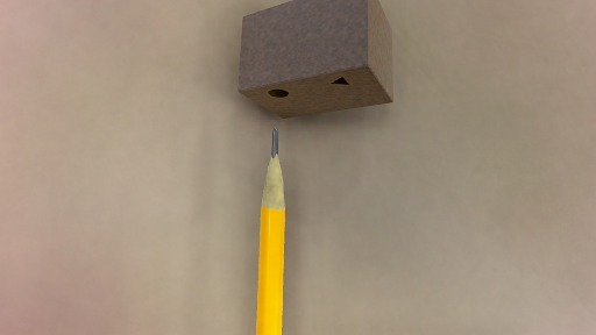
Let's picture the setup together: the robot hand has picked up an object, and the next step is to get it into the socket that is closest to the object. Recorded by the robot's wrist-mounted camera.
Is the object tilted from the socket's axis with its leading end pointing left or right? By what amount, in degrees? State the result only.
Left, 1°

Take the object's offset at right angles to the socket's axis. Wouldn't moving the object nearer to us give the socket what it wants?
No

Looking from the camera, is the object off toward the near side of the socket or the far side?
Near side

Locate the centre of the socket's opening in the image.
(278, 93)

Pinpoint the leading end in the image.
(275, 127)

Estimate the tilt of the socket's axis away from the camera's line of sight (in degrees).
67°

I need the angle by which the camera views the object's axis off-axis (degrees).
73°

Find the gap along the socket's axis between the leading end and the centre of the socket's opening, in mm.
15 mm

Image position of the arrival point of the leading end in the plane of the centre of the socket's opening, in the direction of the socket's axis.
(277, 84)

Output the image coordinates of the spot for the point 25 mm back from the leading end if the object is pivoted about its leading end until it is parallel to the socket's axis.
(272, 205)
